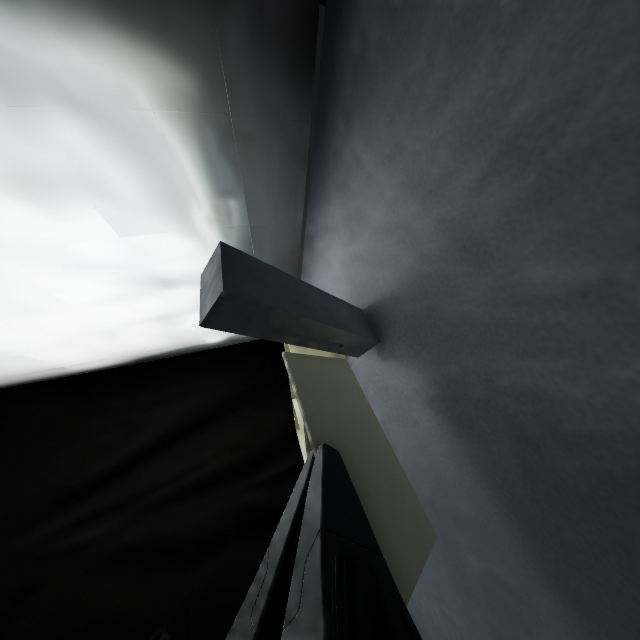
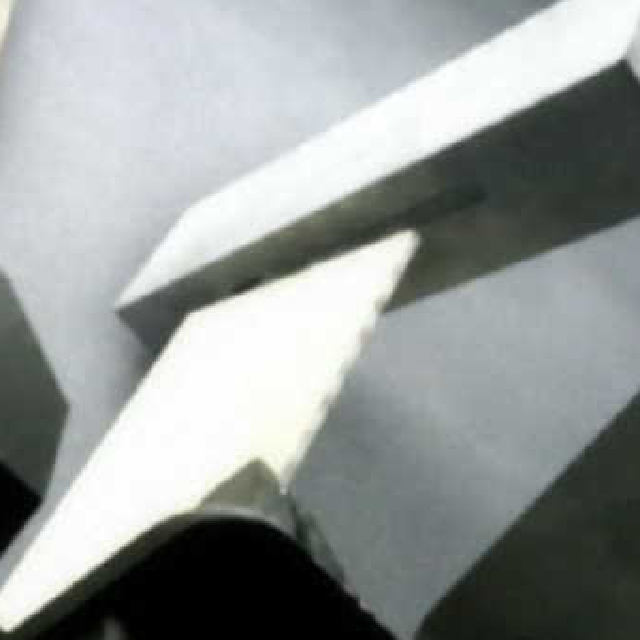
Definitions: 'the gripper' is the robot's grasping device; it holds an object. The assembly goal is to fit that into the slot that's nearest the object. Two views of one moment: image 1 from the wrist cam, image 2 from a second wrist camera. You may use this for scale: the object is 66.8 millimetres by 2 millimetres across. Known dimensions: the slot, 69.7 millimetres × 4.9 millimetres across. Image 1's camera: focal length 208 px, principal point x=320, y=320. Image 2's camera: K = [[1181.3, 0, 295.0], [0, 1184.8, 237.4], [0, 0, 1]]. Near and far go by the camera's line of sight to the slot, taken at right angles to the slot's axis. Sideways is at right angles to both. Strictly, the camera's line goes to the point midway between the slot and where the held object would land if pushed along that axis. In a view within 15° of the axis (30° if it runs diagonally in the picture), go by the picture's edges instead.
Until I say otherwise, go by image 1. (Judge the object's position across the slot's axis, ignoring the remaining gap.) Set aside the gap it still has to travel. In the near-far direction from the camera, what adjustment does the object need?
Move it nearer the camera.
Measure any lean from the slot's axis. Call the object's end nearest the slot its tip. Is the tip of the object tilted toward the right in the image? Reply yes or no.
no
